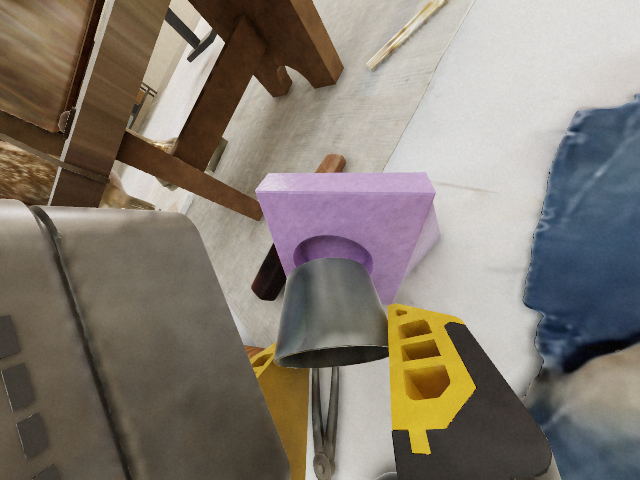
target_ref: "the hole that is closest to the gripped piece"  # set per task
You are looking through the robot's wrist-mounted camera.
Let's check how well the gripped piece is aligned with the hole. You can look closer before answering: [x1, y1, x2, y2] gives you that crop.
[230, 180, 440, 390]
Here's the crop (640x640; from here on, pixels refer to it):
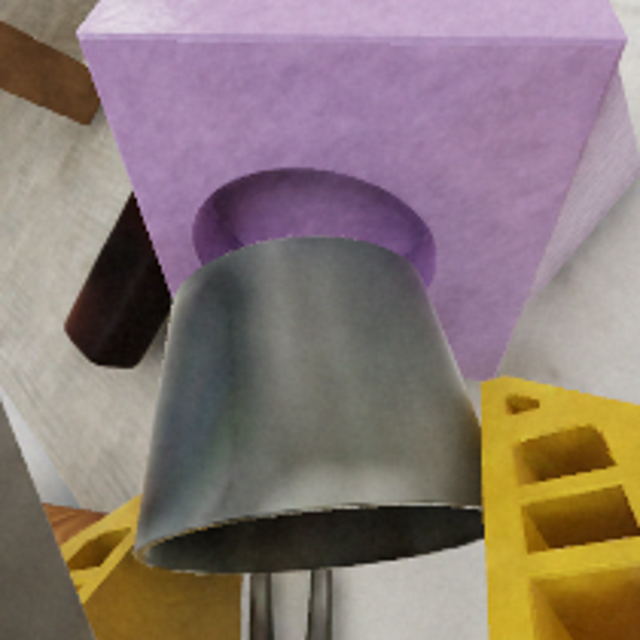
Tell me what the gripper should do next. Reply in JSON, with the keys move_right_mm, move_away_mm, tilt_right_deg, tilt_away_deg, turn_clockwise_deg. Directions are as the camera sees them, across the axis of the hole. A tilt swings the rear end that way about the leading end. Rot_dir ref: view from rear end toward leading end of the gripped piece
{"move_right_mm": 1.4, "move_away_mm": 7.3, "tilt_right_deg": -14, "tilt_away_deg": -4, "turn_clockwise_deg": 0}
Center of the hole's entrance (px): x=311, y=257
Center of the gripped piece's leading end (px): x=297, y=301
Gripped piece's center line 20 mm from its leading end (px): x=308, y=397
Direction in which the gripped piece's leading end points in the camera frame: [-0.07, -0.76, 0.64]
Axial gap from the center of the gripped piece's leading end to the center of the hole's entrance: 17.5 mm
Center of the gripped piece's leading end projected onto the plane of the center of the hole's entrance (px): x=308, y=236
